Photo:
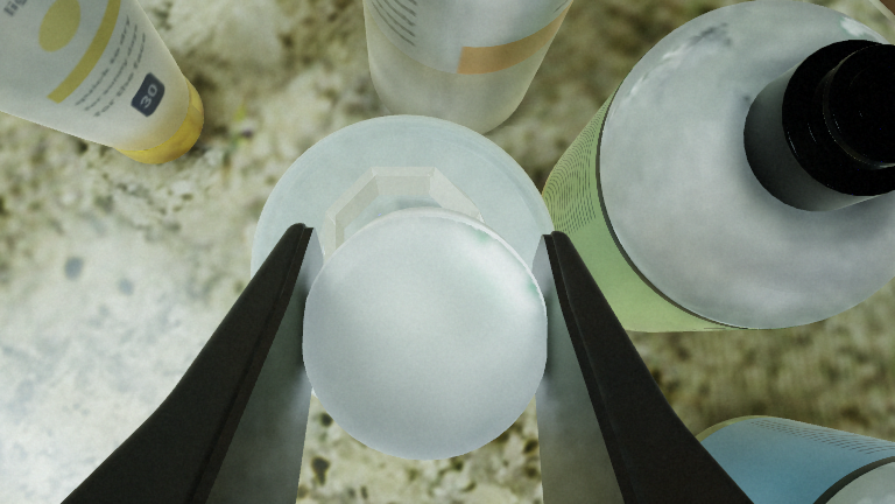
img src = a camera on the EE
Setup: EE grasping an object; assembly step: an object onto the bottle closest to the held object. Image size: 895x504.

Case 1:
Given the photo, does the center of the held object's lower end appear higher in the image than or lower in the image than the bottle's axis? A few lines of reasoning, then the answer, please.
Bottom at (426, 315), bottle at (402, 243)
Gap along the axis ≈ 6.6 mm
Pushed straight on, it lands at (426, 317)
Its miss has a component of 74.1 px toward the bottom of the picture
Scale that way ≈ 7.12 px/mm
Offset = 74.1 / 7.12 = 10.4 mm
So: lower
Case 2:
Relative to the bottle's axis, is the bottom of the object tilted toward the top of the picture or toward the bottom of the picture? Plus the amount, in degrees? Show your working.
Bottom at (426, 315)
10 mm back along its center line: (425, 327)
If it were straight, that would be at (427, 313)
The difference has a component of 13.9 px toward the bottom of the picture
At about 8.27 px/mm, that's 13.9 / 8.27 = 1.7 mm
Its tail end leans asin(1.7 / 10) = 10° that way, so its bottom points toward the top of the picture
So: 10° up
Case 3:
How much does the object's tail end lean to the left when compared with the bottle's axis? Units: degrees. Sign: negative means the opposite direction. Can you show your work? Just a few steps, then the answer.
Bottom at (426, 315)
10 mm back along its center line: (425, 327)
If it were straight, that would be at (427, 313)
The difference has a component of 1.6 px to the left
At about 8.24 px/mm, that's 1.6 / 8.24 = 0.2 mm
Its tail end leans asin(0.2 / 10) = 1° that way, so its bottom points to the right
So: 1
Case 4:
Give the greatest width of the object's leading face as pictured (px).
218
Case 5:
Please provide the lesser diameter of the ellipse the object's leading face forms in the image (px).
215
